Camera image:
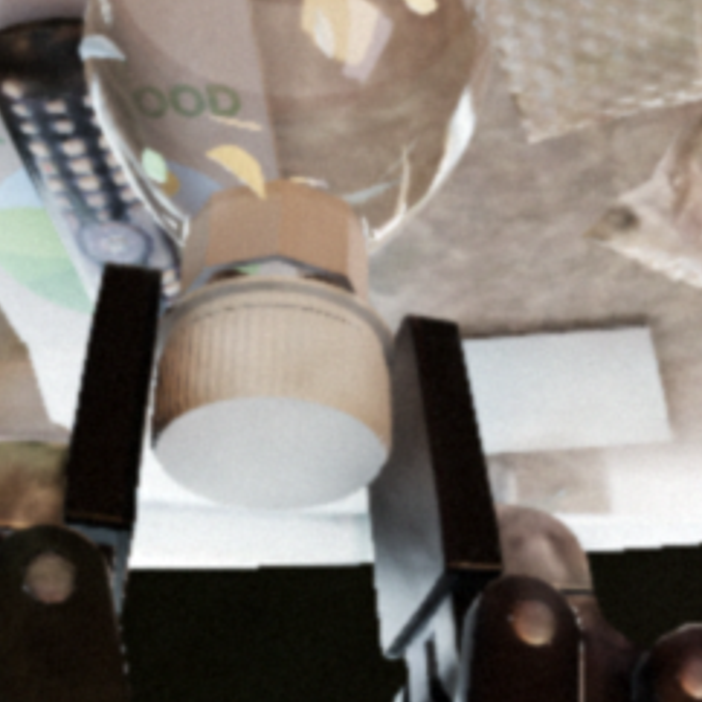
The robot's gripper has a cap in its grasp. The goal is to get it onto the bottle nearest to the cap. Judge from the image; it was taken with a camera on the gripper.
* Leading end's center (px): x=273, y=351
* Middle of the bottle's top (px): x=272, y=309
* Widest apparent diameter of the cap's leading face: 242 px
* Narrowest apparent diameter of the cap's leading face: 143 px
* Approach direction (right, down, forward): [0.03, -0.85, 0.53]
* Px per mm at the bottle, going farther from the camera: 4.2
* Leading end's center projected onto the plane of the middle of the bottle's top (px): x=275, y=309
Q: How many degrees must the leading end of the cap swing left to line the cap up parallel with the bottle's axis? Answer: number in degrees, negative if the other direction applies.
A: -1
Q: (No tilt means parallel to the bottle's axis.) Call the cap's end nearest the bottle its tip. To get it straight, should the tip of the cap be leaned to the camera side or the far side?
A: Lean it 6° to the camera side.
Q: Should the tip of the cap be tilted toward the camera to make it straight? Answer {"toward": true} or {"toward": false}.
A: {"toward": true}
